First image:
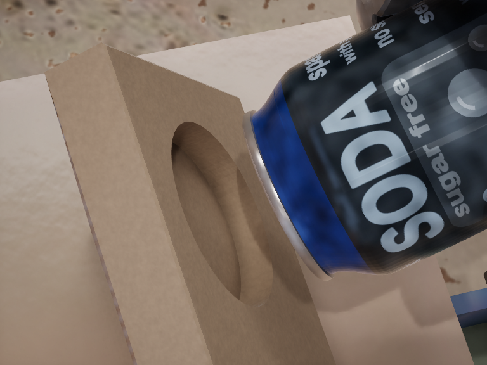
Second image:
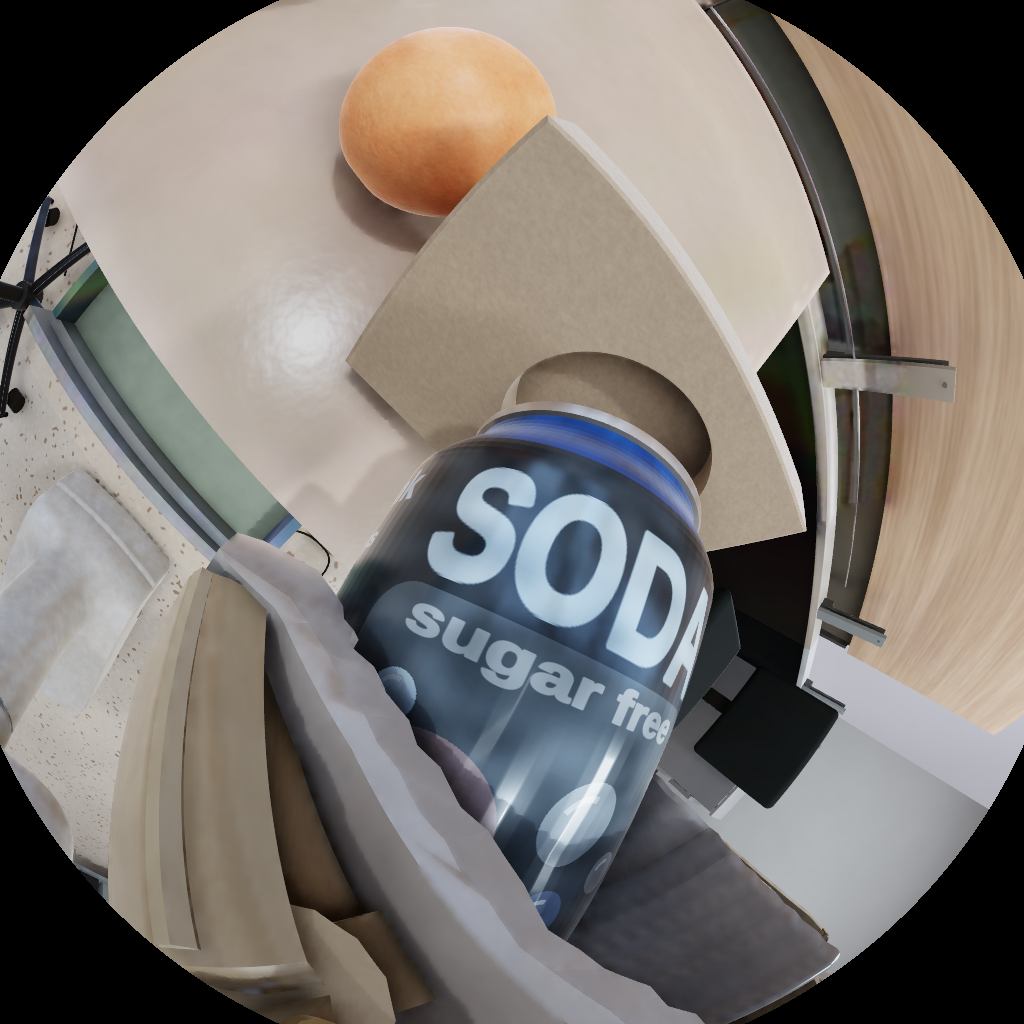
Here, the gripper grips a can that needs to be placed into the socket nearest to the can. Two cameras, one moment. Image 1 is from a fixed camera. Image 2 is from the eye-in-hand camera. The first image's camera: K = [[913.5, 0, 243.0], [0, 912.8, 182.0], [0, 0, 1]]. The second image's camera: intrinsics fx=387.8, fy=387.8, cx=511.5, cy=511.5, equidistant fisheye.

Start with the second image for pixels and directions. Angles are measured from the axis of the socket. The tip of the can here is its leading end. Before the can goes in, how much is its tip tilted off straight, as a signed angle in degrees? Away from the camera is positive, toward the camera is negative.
-7.6°
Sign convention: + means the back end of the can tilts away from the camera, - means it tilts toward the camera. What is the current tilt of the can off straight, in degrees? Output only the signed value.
+7.6
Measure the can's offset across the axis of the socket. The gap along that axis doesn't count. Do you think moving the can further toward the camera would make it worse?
Yes
